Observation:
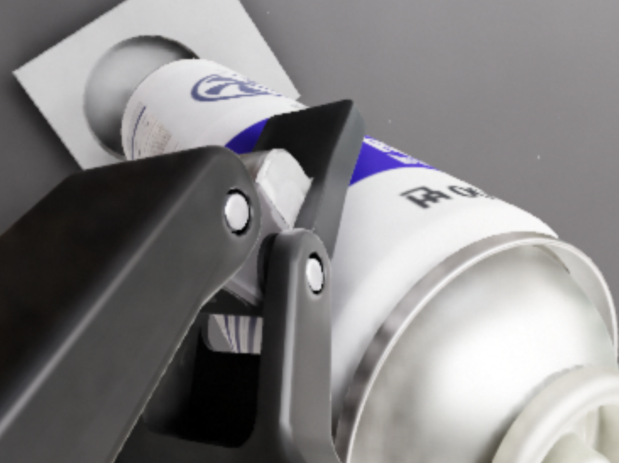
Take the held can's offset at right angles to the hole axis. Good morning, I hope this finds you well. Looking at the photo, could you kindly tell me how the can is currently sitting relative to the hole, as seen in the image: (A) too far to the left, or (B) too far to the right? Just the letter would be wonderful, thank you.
B

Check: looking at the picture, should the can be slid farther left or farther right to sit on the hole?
Farther left

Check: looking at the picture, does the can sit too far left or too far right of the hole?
Too far right

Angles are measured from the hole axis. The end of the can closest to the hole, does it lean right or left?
It leans left.

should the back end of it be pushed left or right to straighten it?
left

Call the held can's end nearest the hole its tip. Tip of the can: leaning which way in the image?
Left

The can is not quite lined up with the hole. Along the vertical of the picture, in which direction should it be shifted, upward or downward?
Upward

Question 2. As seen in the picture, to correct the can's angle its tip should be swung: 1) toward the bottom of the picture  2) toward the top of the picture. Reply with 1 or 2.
1

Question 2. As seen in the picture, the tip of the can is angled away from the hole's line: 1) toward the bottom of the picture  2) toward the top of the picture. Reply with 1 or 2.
2

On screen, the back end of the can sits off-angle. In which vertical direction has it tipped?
Down
